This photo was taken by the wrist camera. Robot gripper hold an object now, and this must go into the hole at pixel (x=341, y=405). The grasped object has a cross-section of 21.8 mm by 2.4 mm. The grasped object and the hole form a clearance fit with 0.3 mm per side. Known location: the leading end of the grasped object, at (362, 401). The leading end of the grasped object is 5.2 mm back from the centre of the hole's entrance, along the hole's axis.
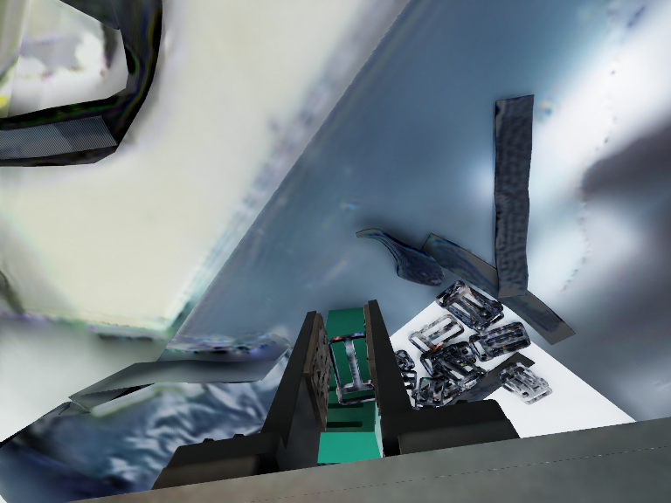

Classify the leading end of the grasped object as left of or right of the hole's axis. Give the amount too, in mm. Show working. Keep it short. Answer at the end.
Leading end at (362, 401), hole at (341, 405)
Gap along the axis ≈ 5.2 mm
Pushed straight in, it lands at (363, 408)
Its miss has a component of 21.0 px right
Scale that way ≈ 2.03 px/mm
Offset = 21.0 / 2.03 = 10.3 mm
So: Right, 10.3 mm
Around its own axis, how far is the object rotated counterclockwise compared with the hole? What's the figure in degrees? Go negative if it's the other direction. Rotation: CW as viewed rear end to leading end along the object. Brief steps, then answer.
Across its leading end, its midline runs from (340, 404) to (383, 397)
Matched to the hole, that would run from (340, 402) to (383, 399)
So it's rolled about 9° counterclockwise
So: +9
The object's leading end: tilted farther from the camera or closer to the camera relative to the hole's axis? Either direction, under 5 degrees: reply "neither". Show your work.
Leading end at (362, 401)
30 mm back along its center line: (349, 346)
If it were straight, that would be at (350, 356)
The difference has a component of 10.5 px farther from the camera
At about 1.6 px/mm, that's 10.5 / 1.6 = 6.6 mm
Its rear end leans asin(6.6 / 30) = 13° that way, so its leading end points closer to the camera
So: Closer
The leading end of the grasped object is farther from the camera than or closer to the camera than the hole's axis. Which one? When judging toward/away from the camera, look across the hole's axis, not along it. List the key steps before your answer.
Leading end at (362, 401), hole at (341, 405)
Gap along the axis ≈ 5.2 mm
Pushed straight in, it lands at (363, 408)
Its miss has a component of 9.3 px closer to the camera
Scale that way ≈ 1.73 px/mm
Offset = 9.3 / 1.73 = 5.4 mm
So: Closer
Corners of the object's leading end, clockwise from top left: (340, 403), (383, 395), (383, 398), (340, 406)
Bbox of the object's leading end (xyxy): [340, 395, 383, 406]
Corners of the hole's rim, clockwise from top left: (320, 403), (363, 402), (363, 407), (319, 408)
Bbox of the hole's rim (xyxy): [319, 402, 363, 408]
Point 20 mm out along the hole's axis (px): (332, 377)
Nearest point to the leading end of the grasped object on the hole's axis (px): (339, 398)
